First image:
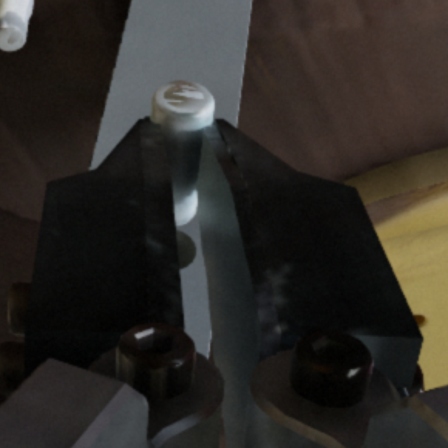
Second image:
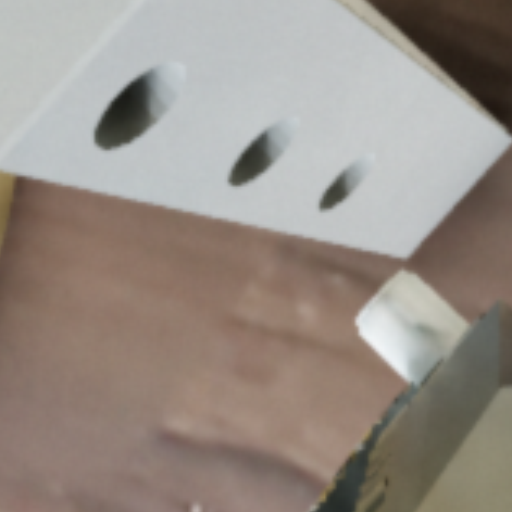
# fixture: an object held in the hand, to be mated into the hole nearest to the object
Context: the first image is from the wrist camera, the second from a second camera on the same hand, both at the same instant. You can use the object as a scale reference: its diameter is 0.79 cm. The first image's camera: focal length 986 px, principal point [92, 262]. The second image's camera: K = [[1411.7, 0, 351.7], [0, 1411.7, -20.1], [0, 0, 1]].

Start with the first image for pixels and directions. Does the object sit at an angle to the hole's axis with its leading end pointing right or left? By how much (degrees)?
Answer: Right, 1°
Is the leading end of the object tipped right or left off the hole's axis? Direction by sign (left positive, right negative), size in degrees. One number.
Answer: -1
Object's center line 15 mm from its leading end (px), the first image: [180, 124]
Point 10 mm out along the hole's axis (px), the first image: [173, 207]
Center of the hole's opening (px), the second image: [264, 151]
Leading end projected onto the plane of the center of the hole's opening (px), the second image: [226, 139]
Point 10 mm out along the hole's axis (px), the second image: [335, 223]
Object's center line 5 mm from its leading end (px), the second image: [423, 338]
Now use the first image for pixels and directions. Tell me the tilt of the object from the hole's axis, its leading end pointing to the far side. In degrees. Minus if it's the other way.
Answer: -5
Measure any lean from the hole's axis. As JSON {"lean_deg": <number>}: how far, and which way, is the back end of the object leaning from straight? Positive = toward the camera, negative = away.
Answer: {"lean_deg": -5}
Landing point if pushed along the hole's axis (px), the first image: [161, 297]
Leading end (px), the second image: [379, 296]
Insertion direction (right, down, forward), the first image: [-0.02, 0.63, 0.77]
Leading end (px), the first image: [171, 211]
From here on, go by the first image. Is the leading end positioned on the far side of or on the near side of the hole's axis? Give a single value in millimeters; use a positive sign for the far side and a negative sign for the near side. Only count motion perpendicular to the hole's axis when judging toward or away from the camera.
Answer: -10
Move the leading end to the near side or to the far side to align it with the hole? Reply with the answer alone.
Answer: Far side
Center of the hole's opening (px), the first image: [168, 249]
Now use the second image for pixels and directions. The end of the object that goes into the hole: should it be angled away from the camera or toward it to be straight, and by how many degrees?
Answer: Away from the camera, 5°
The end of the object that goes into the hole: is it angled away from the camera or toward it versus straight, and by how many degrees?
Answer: Toward the camera, 5°
